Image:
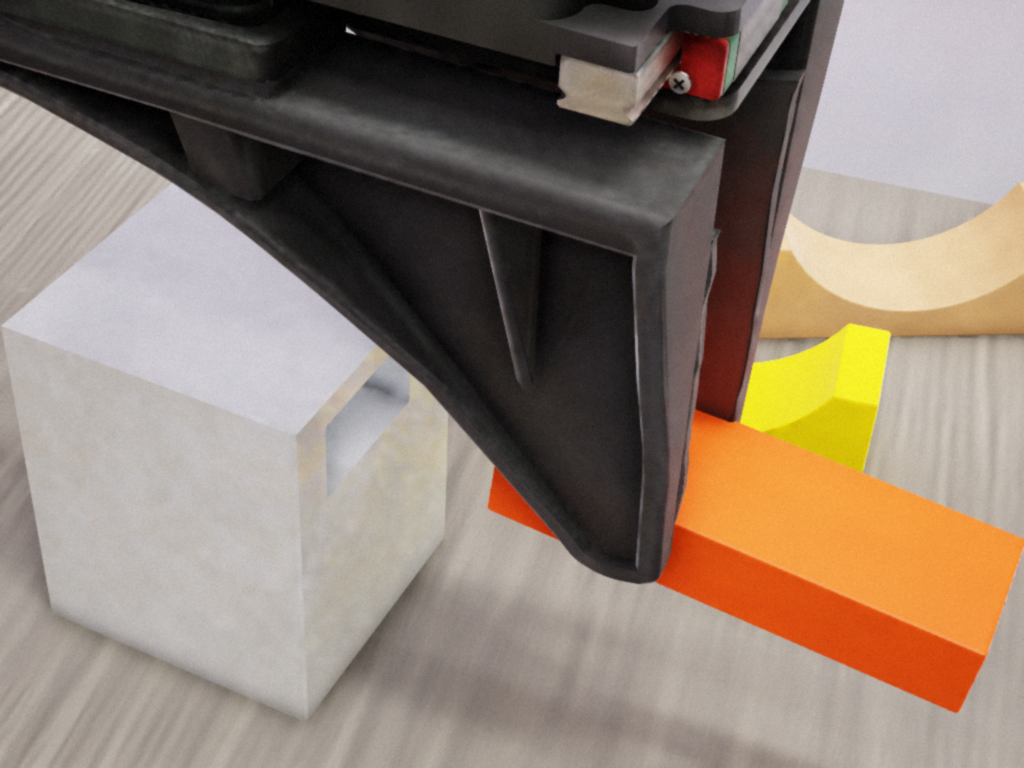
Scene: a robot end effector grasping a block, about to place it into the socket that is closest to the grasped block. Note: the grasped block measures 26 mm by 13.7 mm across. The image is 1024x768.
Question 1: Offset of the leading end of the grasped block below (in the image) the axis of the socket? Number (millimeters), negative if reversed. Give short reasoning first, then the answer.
Leading end at x=526, y=428, socket at x=369, y=413
Gap along the axis ≈ 25.4 mm
Pushed straight in, it lands at x=384, y=378
Its miss has a component of 38.2 px toward the top of the picture
Scale that way ≈ 6.2 px/mm
Offset = 38.2 / 6.2 = 6.2 mm
Final answer: -6.2
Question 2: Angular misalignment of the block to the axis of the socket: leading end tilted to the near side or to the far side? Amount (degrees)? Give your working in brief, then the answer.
Leading end at x=526, y=428
50 mm back along its center line: x=825, y=554
If it were straight, that would be at x=829, y=536
The difference has a component of 3.1 px to the far side
At about 0.8 px/mm, that's 3.1 / 0.8 = 3.9 mm
Its tail end leans asin(3.9 / 50) = 4° that way, so its leading end points to the near side
Final answer: near side, 4 degrees
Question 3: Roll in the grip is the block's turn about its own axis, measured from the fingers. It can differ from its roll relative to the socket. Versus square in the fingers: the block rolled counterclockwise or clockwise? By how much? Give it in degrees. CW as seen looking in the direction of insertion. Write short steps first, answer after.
Across its leading end, its midline runs from x=490, y=479 to x=559, y=381
Square in the fingers, that would run from x=490, y=478 to x=559, y=382
So it's rolled about 1° counterclockwise
Final answer: counterclockwise, 1 degree
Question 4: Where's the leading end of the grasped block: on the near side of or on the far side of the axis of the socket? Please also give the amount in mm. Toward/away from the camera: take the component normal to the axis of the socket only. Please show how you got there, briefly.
Leading end at x=526, y=428, socket at x=369, y=413
Gap along the axis ≈ 25.4 mm
Pushed straight in, it lands at x=384, y=378
Its miss has a component of 2.4 px to the far side
Scale that way ≈ 2.33 px/mm
Offset = 2.4 / 2.33 = 1.0 mm
Final answer: far side, 1.0 mm
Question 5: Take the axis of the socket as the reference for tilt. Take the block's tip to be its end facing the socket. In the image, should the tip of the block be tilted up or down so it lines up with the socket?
down
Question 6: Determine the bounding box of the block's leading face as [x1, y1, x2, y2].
[485, 350, 565, 510]
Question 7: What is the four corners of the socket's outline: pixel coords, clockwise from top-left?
x=410, y=331, x=409, y=400, x=327, y=498, x=325, y=427
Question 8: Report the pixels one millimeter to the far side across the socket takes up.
2.3
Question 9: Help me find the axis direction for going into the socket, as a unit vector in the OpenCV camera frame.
[-0.90, -0.31, 0.31]
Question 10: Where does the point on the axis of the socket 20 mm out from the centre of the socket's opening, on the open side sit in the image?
x=480, y=453
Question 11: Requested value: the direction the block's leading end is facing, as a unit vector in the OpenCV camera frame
[-0.90, -0.37, 0.24]
